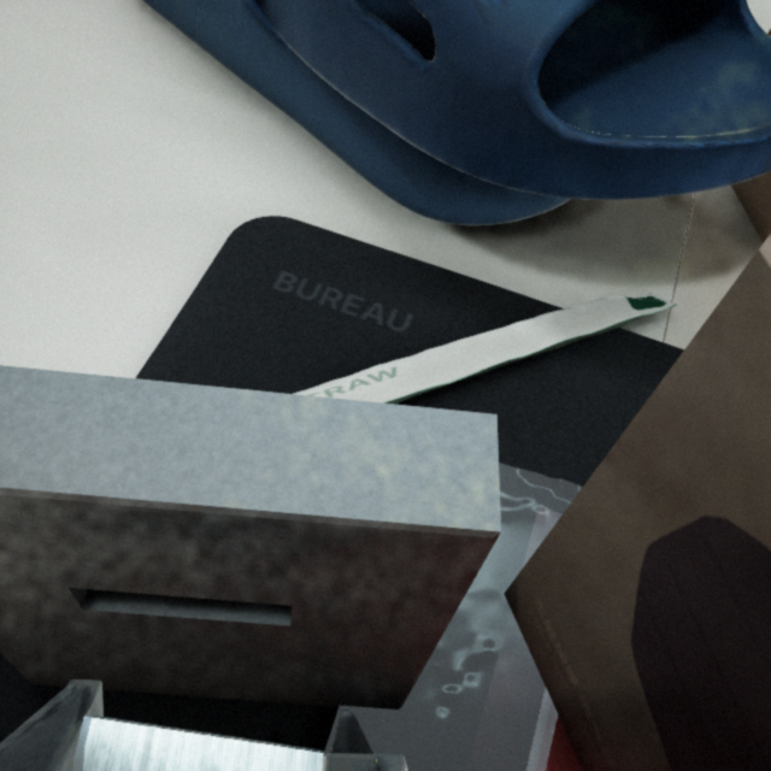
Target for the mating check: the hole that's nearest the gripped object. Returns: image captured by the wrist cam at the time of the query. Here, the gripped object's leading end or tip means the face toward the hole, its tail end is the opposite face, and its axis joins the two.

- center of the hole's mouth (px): [184, 607]
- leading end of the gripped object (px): [204, 736]
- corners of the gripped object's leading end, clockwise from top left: [85, 712], [323, 748], [308, 757], [78, 723]
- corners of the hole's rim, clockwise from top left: [68, 587], [291, 605], [290, 626], [82, 609]
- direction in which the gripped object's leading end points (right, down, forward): [0.05, -0.81, 0.59]
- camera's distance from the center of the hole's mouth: 13.9 cm
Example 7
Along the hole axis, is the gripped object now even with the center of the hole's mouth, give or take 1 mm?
no
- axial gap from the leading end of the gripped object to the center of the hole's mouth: 22.4 mm
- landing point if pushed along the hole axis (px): [231, 565]
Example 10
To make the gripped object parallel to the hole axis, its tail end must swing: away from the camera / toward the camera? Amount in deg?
away, 2.2°
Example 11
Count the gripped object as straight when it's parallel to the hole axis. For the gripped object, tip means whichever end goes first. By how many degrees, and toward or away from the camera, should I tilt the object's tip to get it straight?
2.2 degrees, toward the camera.
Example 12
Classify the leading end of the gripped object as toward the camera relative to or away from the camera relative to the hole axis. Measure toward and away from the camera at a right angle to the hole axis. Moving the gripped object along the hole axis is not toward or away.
toward
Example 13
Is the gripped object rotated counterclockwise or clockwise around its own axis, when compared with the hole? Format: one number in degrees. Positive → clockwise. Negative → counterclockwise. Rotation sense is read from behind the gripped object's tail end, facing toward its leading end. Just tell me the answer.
17.3
